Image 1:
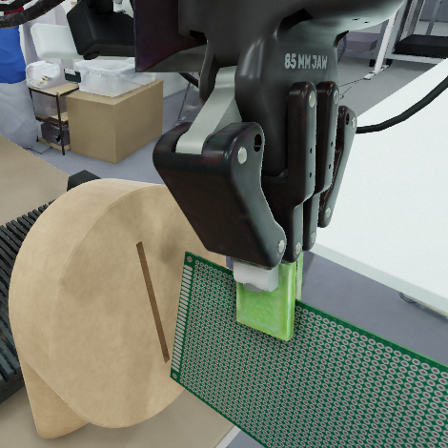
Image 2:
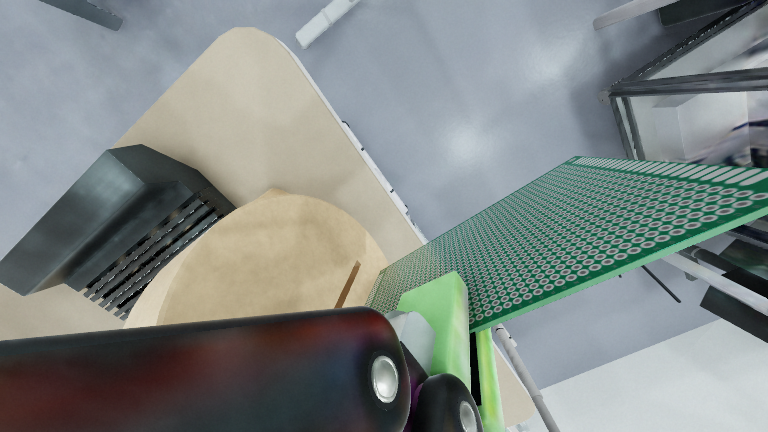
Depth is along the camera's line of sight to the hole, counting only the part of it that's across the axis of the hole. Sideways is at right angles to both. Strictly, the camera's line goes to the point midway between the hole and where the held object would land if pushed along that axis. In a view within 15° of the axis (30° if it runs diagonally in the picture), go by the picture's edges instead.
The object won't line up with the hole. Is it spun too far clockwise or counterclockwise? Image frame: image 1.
It's spun 13° too far clockwise.
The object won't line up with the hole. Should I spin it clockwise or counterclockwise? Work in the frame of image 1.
Spin it 13° counterclockwise.
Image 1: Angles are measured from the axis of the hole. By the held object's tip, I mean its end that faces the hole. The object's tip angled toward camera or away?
toward
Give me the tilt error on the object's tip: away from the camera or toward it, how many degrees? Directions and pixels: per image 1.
Toward the camera, 11°
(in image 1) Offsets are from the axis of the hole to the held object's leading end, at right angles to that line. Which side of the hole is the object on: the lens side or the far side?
the lens side
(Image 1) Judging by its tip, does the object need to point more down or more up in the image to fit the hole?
down
